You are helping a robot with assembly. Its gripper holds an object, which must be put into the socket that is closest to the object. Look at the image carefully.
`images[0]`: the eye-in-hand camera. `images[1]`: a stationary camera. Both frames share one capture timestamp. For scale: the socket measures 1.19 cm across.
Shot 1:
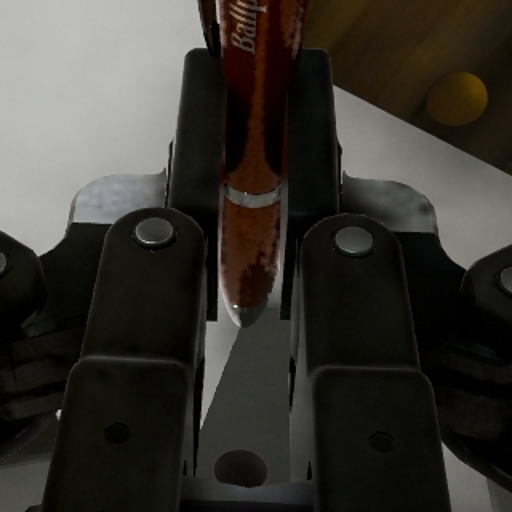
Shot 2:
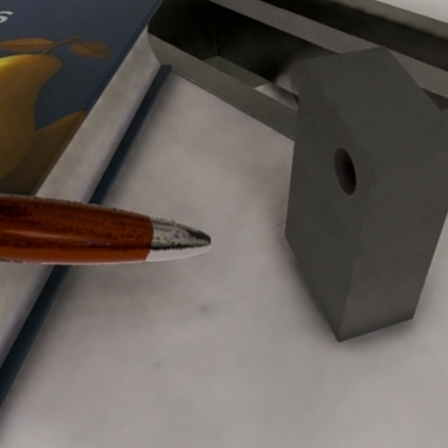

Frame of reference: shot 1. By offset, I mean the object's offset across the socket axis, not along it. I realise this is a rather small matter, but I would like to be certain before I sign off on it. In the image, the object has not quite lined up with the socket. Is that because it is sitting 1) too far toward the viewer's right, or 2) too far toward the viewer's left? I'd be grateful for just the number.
2
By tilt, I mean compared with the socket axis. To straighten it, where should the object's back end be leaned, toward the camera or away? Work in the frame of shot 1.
It should be leaned away from the camera.
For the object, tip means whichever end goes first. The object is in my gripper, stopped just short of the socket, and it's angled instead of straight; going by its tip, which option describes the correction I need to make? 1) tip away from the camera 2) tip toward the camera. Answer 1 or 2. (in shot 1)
2
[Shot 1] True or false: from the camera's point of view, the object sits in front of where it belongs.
False
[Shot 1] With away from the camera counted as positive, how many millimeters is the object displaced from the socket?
10 mm
